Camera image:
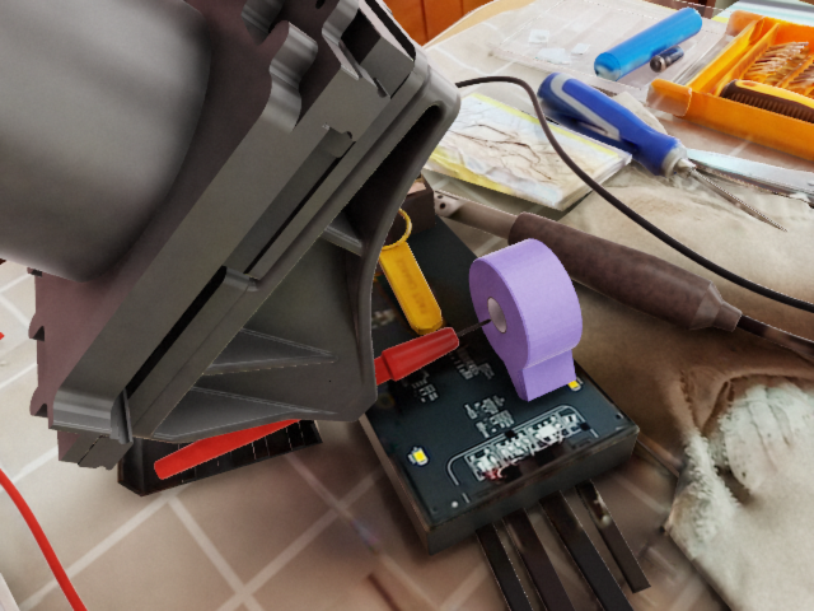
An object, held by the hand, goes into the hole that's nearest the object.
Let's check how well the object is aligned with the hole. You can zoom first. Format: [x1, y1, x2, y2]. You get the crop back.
[380, 250, 510, 380]
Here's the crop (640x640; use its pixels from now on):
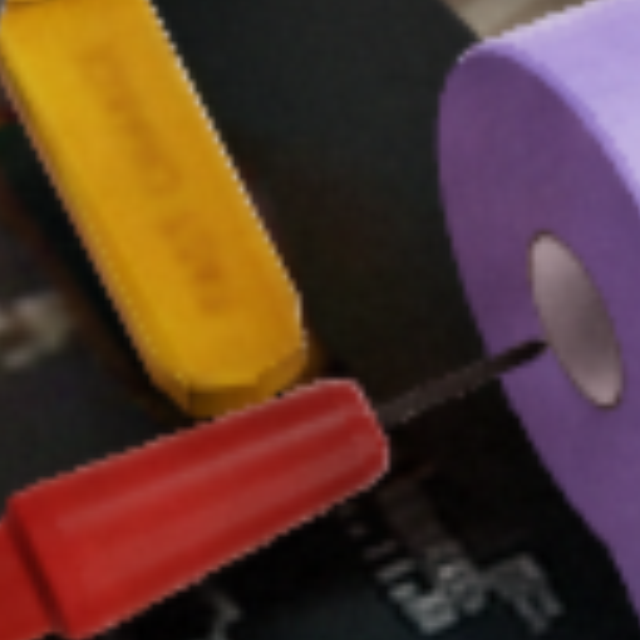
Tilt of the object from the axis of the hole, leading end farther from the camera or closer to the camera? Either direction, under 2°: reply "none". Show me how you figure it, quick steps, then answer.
If it were straight, the object would be seen about 70° from end-on
It's seen about 79° from end-on
Its rear end leans 79 - 70 = 9° farther from the camera, so its leading end points closer to the camera
Answer: Closer
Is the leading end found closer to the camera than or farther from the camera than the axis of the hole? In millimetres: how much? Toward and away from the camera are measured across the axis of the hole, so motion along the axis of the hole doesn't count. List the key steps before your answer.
Leading end at [555, 338], hole at [574, 321]
Gap along the axis ≈ 1.0 mm
Pushed straight in, it lands at [569, 333]
Its miss has a component of 9.7 px farther from the camera
Scale that way ≈ 5.39 px/mm
Offset = 9.7 / 5.39 = 1.8 mm
Answer: 1.8 mm farther
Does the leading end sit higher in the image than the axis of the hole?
No
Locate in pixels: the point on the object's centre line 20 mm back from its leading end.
[271, 466]
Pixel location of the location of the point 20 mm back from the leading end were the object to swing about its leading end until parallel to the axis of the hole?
[275, 452]
